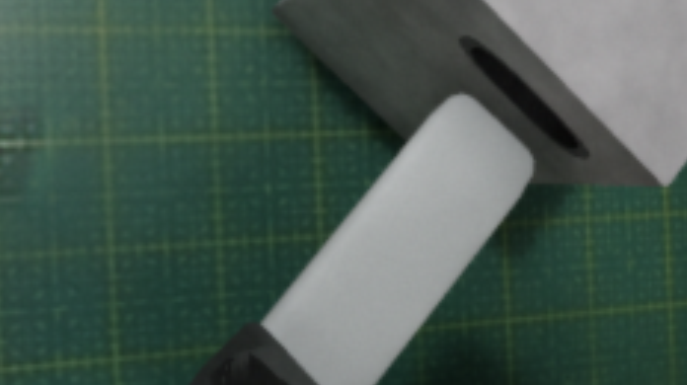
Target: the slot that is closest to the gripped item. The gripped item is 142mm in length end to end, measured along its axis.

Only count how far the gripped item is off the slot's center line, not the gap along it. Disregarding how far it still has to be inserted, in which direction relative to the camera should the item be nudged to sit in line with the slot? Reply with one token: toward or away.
toward
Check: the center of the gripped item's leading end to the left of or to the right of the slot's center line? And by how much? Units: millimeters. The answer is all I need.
Left, 0.6 mm
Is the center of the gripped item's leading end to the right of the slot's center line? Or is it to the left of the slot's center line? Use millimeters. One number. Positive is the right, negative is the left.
-0.6
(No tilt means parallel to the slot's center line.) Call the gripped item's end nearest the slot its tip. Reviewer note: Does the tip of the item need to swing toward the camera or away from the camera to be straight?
The tip needs to swing 4° away from the camera.
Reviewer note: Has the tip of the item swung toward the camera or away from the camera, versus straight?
The tip has swung 4° toward the camera.
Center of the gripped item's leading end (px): [501, 124]
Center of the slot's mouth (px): [524, 99]
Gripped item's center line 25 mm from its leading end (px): [419, 227]
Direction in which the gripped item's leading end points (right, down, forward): [0.63, -0.77, 0.12]
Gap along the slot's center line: 3.5 mm
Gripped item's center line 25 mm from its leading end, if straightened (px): [420, 226]
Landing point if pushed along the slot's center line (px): [512, 110]
